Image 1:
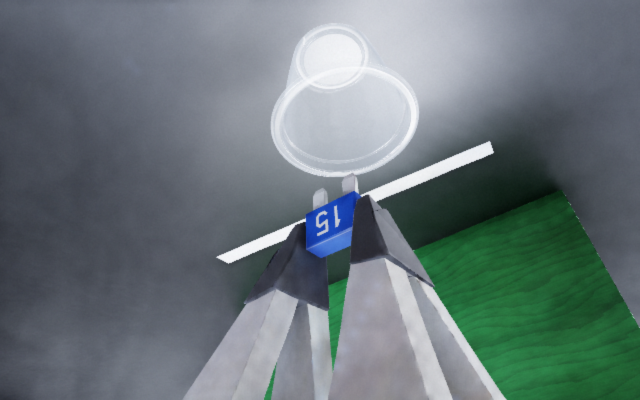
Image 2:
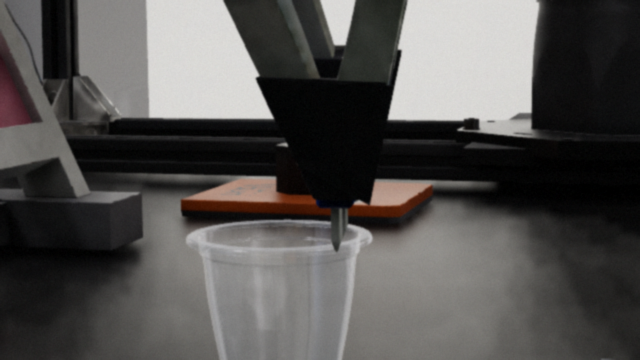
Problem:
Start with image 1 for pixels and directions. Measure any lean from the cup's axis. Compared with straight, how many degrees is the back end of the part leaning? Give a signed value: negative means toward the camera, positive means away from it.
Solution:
+2°
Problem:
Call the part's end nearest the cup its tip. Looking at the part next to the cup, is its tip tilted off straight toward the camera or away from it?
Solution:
Its tip is tilted off toward the camera.
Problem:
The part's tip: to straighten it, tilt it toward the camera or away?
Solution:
Away, by 2°.
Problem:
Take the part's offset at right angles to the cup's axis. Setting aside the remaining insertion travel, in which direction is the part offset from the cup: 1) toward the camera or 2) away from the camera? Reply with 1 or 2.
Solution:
2
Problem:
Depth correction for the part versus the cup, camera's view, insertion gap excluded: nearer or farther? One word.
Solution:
nearer
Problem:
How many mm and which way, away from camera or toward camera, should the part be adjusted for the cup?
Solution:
22 mm toward the camera.
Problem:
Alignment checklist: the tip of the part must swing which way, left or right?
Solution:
left
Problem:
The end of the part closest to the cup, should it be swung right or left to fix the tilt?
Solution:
It should be swung left.
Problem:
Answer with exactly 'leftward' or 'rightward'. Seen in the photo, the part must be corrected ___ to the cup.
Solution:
rightward
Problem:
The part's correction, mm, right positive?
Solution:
6 mm
